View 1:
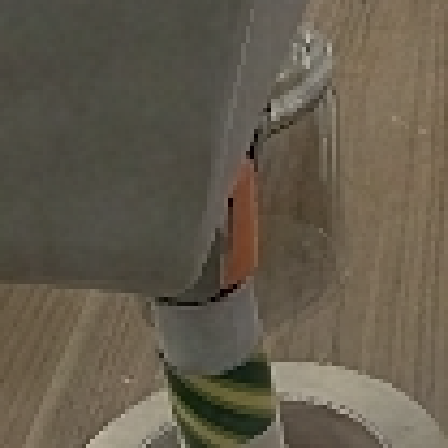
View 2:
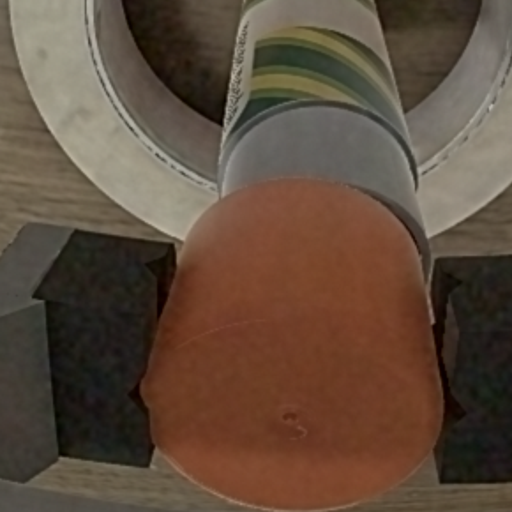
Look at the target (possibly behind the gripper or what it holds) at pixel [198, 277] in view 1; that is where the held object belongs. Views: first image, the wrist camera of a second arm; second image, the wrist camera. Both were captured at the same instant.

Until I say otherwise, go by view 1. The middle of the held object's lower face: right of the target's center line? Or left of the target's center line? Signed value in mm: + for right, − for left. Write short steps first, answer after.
Leading end at (200, 261), target at (198, 277)
Gap along the axis ≈ 2.5 mm
Pushed straight on, it lands at (202, 270)
Its miss has a component of 5.8 px right
Scale that way ≈ 4.29 px/mm
Offset = 5.8 / 4.29 = 1.4 mm
Answer: +1.4
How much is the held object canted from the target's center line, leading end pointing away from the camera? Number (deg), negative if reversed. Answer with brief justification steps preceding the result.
If it were straight, the held object would be seen about 57° from end-on
It's seen about 58° from end-on
Its back end leans 58 - 57 = 1° away from the camera, so its leading end points towards the camera
Answer: -1
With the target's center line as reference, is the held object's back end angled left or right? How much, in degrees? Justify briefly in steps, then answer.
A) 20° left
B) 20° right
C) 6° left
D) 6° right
Leading end at (200, 261)
10 mm back along its center line: (198, 224)
If it were straight, that would be at (193, 226)
The difference has a component of 4.7 px right
At about 4.39 px/mm, that's 4.7 / 4.39 = 1.1 mm
Its back end leans asin(1.1 / 10) = 6° that way, so its leading end points left
Answer: D
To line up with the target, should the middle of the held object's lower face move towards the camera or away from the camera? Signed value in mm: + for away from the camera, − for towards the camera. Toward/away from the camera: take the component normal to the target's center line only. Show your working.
View 1: leading end at (200, 261), target at (198, 277)
View 2: leading end at (300, 280), target at (323, 271)
Let g be the gap along the axis, d the offset away from view 1's camera, and s the offset to the right in view 1
s ≈ 1.4 mm
In view 1 it looks 3.4 mm out along the axis: 0.83 g + 0.56 d = 3.4
In view 2 it looks -2.6 mm across the axis (right is positive): -0.98 d - 0.21 s = -2.6
Solving: g = 2.5 mm, d = 2.4 mm
Answer: -2.4
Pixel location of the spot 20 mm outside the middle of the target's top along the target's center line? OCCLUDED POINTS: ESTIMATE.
(183, 204)
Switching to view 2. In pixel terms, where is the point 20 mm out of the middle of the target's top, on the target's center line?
(331, 394)
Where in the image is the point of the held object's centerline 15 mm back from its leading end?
(294, 361)
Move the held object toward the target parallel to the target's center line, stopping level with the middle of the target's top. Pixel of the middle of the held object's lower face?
(299, 267)
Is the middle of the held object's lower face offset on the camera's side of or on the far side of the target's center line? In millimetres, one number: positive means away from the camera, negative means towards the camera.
-0.8
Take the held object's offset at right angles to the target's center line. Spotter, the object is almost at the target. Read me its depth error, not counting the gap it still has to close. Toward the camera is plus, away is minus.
+0.8 mm
